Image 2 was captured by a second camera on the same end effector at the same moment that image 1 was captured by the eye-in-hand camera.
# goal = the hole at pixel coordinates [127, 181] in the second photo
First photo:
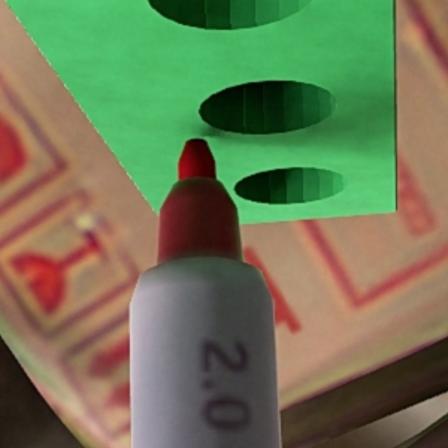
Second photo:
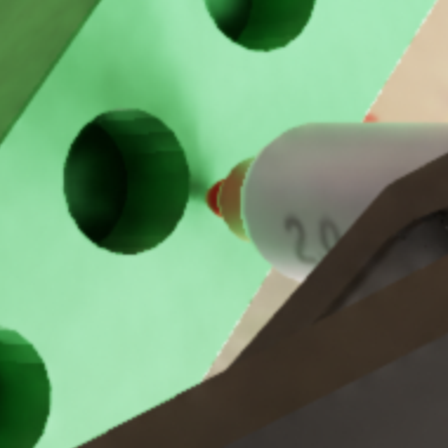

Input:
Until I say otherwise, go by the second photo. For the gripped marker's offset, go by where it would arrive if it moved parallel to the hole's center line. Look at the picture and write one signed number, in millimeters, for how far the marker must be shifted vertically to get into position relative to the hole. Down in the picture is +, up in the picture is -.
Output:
-2.0 mm
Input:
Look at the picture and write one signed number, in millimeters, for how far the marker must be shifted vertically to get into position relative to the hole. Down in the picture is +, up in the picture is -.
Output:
-2.0 mm
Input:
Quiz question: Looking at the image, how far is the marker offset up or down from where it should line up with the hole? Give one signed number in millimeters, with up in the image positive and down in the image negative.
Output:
-2.0 mm
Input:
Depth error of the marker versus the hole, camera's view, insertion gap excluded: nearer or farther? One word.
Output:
farther
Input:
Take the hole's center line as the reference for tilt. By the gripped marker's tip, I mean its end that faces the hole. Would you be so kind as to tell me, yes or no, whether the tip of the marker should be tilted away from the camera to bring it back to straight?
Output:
No
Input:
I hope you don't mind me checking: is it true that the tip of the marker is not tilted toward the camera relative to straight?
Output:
Yes
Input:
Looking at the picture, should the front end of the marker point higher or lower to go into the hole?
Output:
lower
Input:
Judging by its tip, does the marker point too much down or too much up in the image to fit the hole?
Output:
up
